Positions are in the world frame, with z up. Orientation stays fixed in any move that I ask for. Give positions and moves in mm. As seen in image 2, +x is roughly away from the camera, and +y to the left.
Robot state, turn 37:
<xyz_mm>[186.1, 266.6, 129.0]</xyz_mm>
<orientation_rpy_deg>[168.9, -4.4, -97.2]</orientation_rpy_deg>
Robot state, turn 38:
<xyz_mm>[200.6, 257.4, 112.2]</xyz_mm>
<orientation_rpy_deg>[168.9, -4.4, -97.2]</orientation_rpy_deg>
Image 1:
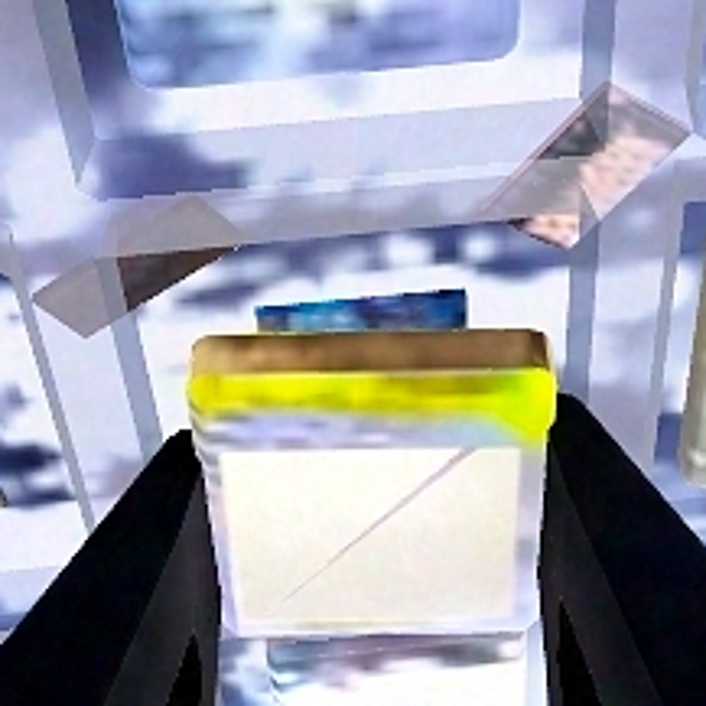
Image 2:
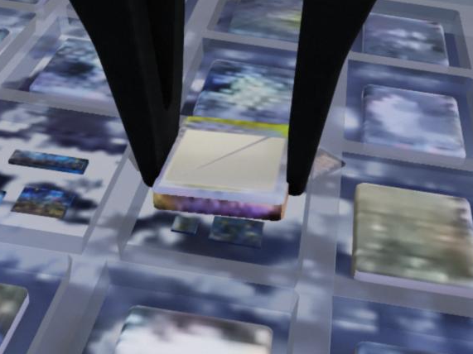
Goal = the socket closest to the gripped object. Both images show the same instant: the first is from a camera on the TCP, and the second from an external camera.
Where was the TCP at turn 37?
[186.1, 266.6, 129.0]

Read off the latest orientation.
[168.9, -4.4, -97.2]

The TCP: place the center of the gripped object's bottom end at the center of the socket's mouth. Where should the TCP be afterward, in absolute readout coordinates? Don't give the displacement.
[200.0, 258.0, 109.0]
